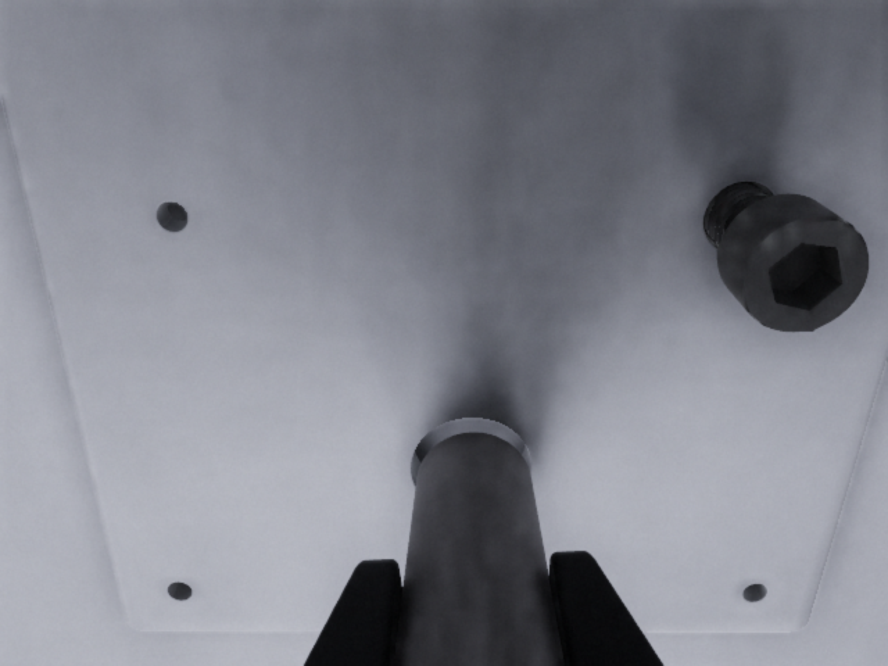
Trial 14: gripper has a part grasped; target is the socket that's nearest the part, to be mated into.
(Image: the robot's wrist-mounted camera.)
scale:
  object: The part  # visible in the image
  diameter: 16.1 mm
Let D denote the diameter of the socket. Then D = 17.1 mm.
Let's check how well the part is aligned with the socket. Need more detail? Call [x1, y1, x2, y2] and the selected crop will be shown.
[280, 236, 710, 666]
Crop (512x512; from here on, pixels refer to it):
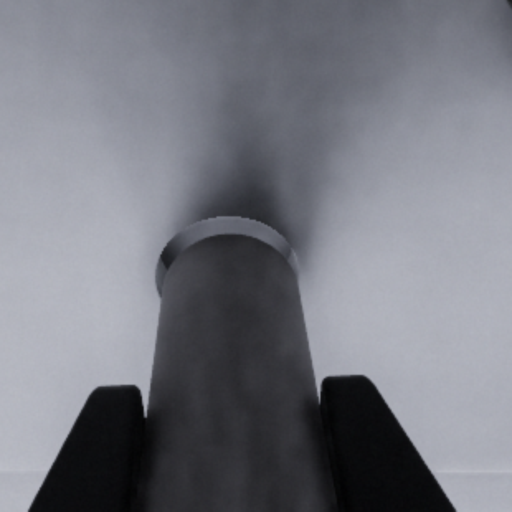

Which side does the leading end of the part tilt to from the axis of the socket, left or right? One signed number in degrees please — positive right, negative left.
1

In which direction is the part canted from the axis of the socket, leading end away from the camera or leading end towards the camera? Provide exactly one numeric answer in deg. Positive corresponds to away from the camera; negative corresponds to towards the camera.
10

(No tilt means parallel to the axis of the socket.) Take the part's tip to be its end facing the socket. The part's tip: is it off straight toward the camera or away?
Away, by 10°.

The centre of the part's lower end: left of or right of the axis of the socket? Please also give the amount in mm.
0 mm
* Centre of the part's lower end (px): (230, 294)
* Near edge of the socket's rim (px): (223, 217)
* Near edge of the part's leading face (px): (226, 231)
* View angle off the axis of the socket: 36°
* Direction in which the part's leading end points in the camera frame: [0.03, -0.28, 0.96]
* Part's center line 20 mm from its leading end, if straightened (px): (238, 420)
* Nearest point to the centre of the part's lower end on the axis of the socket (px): (228, 294)
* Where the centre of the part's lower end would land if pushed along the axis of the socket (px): (229, 278)
